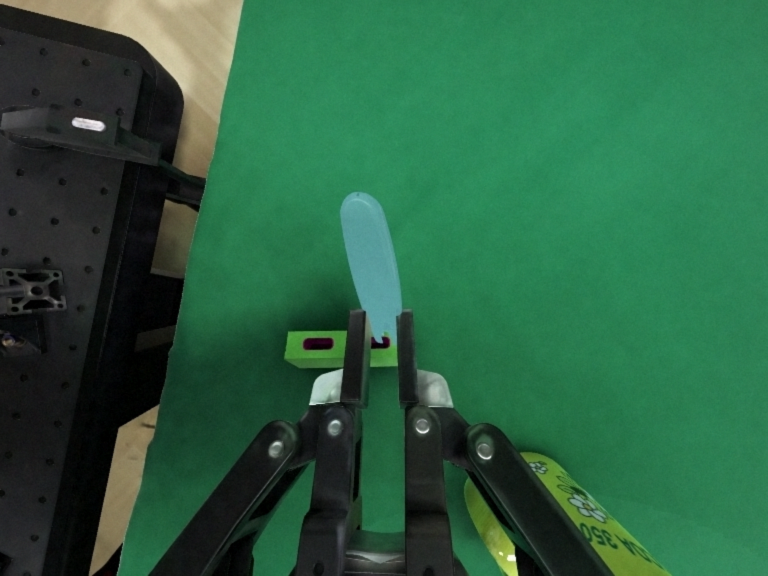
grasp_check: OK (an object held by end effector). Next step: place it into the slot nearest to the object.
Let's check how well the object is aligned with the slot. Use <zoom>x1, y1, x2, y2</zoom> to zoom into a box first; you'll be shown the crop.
<zoom>350, 280, 450, 380</zoom>
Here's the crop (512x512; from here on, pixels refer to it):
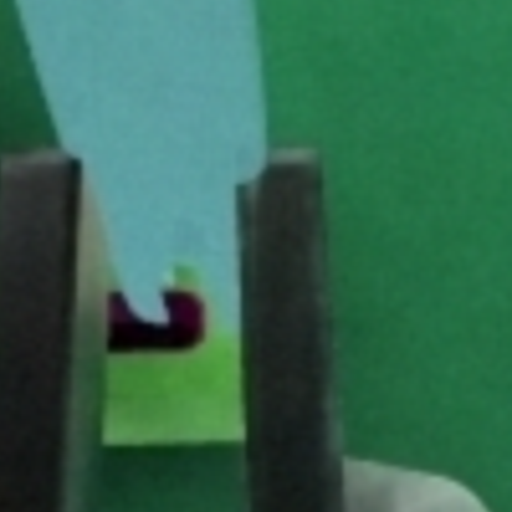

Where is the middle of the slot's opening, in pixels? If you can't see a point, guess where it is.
[128, 321]

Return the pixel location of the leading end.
[197, 305]

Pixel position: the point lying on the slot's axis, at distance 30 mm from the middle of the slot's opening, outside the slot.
[125, 249]

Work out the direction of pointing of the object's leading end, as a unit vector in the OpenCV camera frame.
[0.07, 0.44, 0.89]

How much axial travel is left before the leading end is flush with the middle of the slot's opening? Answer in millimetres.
Unclear from nearly end-on: roughly 1 to 19 mm. A look from the side would settle it.

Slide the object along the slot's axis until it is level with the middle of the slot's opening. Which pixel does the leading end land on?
[194, 327]

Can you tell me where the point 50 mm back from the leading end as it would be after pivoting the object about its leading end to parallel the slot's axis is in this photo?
[218, 147]

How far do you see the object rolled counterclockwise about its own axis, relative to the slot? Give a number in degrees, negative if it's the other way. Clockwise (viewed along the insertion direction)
-11

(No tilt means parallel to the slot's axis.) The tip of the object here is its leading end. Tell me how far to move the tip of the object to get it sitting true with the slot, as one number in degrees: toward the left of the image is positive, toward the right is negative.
5°

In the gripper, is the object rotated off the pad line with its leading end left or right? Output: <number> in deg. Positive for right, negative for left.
0

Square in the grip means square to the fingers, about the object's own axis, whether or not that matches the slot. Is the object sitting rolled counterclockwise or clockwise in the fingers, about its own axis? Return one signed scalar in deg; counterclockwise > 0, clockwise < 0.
-10

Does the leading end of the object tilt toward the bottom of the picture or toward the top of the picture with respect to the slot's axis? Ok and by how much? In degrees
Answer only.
Up, 1 degree

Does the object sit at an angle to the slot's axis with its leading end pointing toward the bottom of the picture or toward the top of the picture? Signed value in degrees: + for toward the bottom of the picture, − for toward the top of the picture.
-1
